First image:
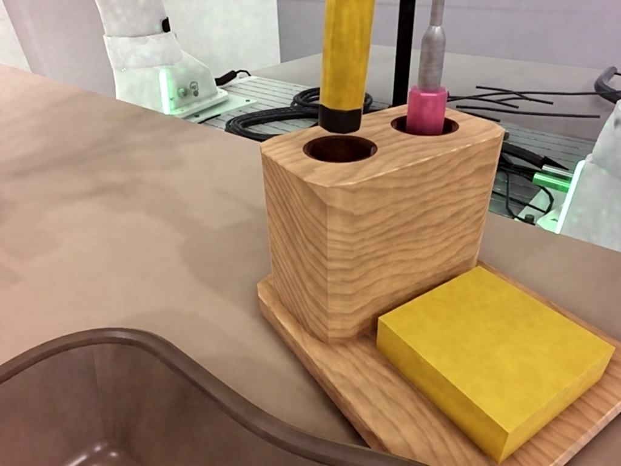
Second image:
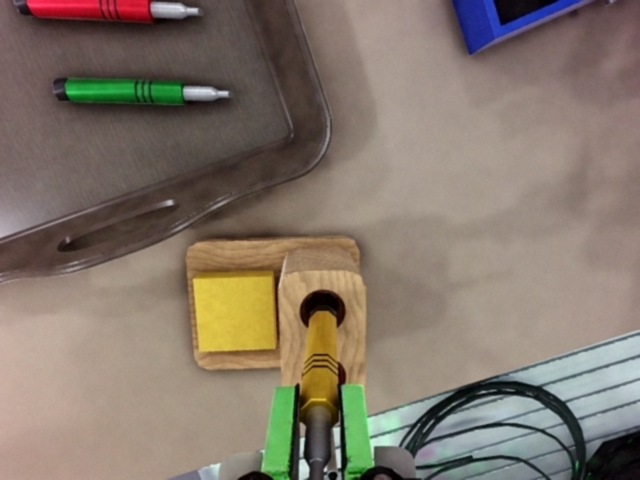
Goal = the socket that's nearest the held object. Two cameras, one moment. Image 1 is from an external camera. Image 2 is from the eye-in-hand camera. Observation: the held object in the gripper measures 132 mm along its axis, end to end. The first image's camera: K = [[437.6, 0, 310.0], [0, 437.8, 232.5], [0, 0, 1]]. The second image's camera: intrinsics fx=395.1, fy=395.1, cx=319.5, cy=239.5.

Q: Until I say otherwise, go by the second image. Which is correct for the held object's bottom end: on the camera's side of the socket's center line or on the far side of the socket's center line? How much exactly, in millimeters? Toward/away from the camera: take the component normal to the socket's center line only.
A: 0 mm
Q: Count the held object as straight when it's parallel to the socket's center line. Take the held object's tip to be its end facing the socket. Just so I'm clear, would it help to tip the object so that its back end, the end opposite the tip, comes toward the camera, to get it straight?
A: Yes
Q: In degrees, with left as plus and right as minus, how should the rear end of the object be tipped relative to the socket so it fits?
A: -4.1°
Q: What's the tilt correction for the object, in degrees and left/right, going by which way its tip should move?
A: 4.1° left
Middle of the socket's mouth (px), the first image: [339, 148]
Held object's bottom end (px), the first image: [339, 127]
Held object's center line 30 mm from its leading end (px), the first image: [349, 23]
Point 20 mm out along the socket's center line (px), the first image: [340, 85]
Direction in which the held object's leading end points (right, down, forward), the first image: [-0.05, 0.83, 0.56]
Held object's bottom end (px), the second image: [323, 316]
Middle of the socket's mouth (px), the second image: [322, 311]
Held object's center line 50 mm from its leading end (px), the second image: [320, 372]
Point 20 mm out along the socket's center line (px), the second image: [324, 327]
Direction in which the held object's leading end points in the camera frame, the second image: [0.03, -0.25, 0.97]
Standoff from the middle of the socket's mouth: 7 mm
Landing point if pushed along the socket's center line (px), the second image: [322, 311]
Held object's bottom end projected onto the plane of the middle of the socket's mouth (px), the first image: [339, 148]
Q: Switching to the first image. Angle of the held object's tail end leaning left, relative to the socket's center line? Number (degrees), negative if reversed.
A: -4.7
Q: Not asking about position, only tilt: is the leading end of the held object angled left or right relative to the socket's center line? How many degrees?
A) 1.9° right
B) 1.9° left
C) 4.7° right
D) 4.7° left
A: D
